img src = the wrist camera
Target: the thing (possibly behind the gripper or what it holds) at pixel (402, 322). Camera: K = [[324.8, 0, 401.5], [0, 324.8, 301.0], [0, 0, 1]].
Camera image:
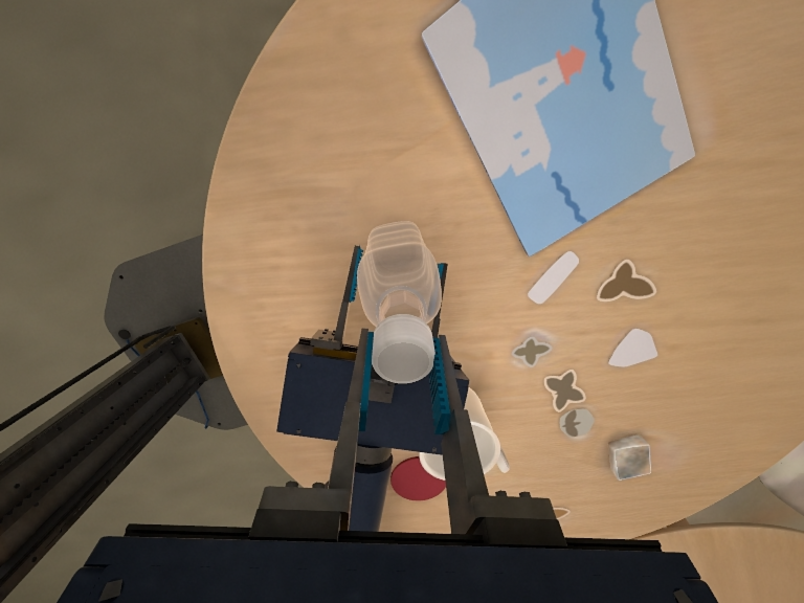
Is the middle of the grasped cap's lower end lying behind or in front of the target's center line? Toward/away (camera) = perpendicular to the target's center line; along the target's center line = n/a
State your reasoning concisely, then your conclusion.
Leading end at (402, 335), target at (402, 322)
Gap along the axis ≈ 10.0 mm
Pushed straight on, it lands at (401, 328)
Its miss has a component of 5.3 px away from the viewer
Scale that way ≈ 1.55 px/mm
Offset = 5.3 / 1.55 = 3.4 mm
So: behind
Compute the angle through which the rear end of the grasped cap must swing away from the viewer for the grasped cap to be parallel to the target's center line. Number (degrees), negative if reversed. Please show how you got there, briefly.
If it were straight, the grasped cap would be seen about 27° from end-on
It's seen about 38° from end-on
Its rear end leans 38 - 27 = 11° away from the viewer, so its leading end points toward the viewer
So: -11
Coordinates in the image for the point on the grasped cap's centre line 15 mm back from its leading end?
(403, 353)
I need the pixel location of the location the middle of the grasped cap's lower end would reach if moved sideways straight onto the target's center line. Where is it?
(403, 330)
